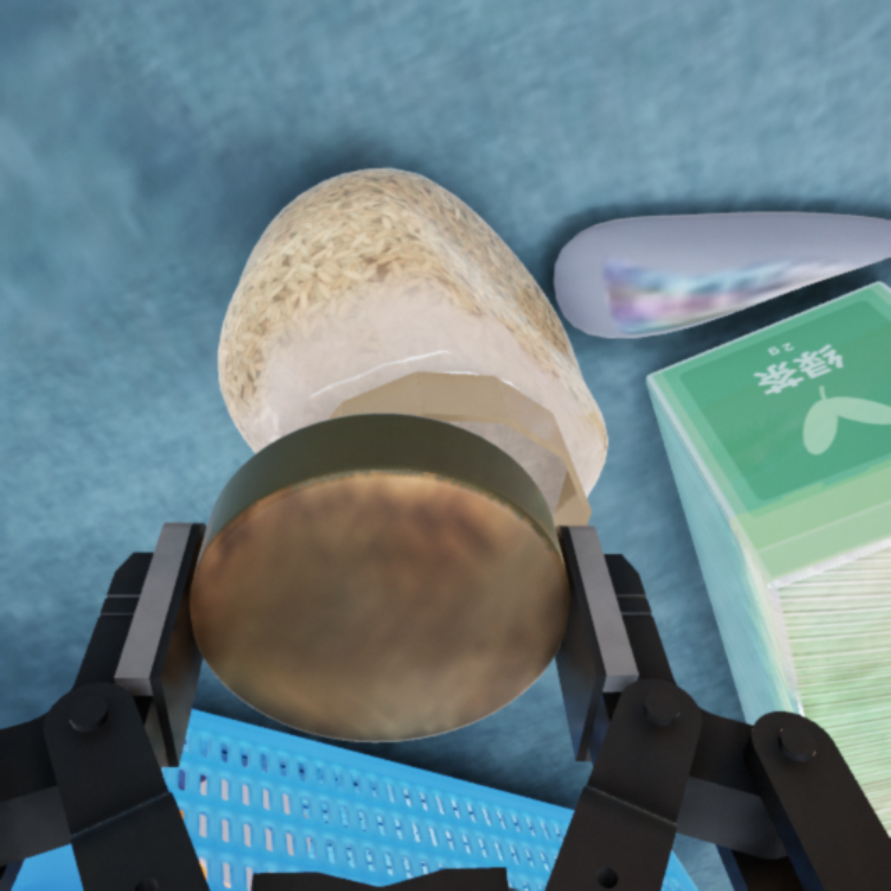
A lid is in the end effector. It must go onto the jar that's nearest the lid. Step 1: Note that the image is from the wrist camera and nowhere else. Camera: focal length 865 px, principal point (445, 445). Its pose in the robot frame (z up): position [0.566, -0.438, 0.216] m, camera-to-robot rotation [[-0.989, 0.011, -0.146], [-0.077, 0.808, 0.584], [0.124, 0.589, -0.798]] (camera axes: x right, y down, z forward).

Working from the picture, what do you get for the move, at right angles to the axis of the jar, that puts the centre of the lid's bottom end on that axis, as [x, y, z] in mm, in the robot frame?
[-12.1, -0.3, 0.0]

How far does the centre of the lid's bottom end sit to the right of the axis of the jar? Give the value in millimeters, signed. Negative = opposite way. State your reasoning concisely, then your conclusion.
Leading end at (383, 557), jar at (443, 536)
Gap along the axis ≈ 5.1 mm
Pushed straight on, it lands at (381, 539)
Its miss has a component of 61.8 px left
Scale that way ≈ 5.14 px/mm
Offset = 61.8 / 5.14 = 12.0 mm
Answer: -12.0

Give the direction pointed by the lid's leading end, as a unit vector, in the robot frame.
[-0.07, 0.04, -1.00]

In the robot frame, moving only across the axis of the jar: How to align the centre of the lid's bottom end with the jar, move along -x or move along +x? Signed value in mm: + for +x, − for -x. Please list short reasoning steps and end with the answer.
Move right ≈ 12.0 mm, along [-0.99, -0.16, 0.00]
Move to the far side ≈ 1.6 mm, along [-0.16, 0.99, 0.00]
x: 12.0 × -0.99 + 1.6 × -0.16 = -12.1 mm
Answer: -12.1

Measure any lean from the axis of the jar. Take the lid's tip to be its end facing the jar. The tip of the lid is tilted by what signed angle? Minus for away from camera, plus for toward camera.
-3°

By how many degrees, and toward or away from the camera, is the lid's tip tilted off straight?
3 degrees, away from the camera.

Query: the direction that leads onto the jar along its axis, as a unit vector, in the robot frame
[0.00, 0.00, -1.00]

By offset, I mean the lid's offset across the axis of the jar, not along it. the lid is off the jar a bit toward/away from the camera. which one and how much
toward, 1.6 mm

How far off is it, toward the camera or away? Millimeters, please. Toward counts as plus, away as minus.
+1.6 mm

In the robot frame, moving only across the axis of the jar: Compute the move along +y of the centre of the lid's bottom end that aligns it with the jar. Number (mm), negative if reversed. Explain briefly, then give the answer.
Move right ≈ 12.0 mm, along [-0.99, -0.16, 0.00]
Move to the far side ≈ 1.6 mm, along [-0.16, 0.99, 0.00]
y: 12.0 × -0.16 + 1.6 × 0.99 = -0.3 mm
Answer: -0.3

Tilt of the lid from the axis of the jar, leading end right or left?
Right

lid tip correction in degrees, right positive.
-4
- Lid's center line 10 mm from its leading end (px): (382, 594)
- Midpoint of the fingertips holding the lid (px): (382, 561)
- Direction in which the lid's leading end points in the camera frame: [-0.06, -0.56, 0.83]
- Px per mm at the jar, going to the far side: 3.8
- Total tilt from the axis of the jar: 4 degrees
